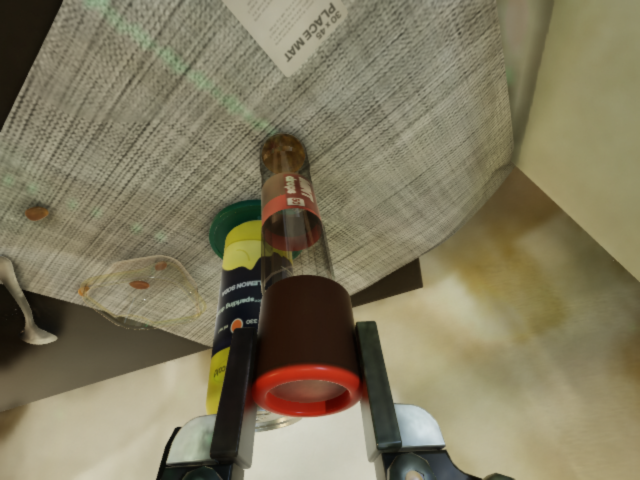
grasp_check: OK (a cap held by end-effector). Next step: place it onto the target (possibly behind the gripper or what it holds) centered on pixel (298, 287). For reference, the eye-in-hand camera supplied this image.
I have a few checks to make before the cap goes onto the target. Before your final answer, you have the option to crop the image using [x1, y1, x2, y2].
[200, 200, 440, 440]
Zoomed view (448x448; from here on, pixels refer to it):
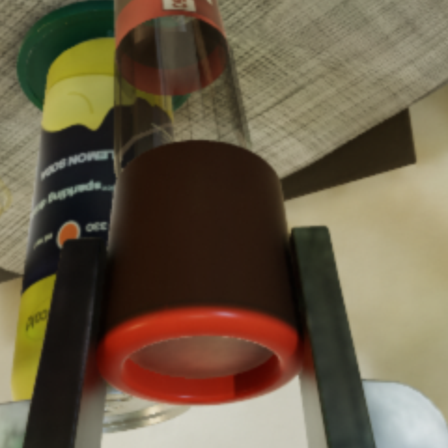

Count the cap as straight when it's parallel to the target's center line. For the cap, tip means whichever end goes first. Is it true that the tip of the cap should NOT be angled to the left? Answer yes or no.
no

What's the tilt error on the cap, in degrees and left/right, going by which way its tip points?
5.6° right

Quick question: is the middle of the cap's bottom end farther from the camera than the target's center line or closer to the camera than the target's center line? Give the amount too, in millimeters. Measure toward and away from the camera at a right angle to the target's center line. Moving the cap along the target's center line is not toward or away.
1.9 mm farther

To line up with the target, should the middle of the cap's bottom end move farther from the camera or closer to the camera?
closer

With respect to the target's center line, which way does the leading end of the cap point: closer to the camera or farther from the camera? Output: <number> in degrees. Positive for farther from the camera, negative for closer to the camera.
7.1

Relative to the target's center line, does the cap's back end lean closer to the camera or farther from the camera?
closer

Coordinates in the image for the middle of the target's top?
[183, 163]

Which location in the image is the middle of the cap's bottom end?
[198, 195]

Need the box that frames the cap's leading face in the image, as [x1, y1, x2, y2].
[114, 138, 281, 242]

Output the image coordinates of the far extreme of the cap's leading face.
[202, 242]

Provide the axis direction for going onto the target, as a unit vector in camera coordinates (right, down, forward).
[-0.13, -0.73, 0.67]

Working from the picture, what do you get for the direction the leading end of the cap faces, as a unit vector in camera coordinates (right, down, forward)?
[-0.03, -0.65, 0.76]

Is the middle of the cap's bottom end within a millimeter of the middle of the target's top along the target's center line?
no

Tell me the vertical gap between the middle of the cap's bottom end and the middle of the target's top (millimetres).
7.8

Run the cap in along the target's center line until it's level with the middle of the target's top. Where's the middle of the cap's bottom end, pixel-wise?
[195, 166]

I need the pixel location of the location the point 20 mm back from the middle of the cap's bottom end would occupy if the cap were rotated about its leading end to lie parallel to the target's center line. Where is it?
[208, 282]

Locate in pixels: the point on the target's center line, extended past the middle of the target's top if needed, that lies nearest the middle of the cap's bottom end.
[186, 193]
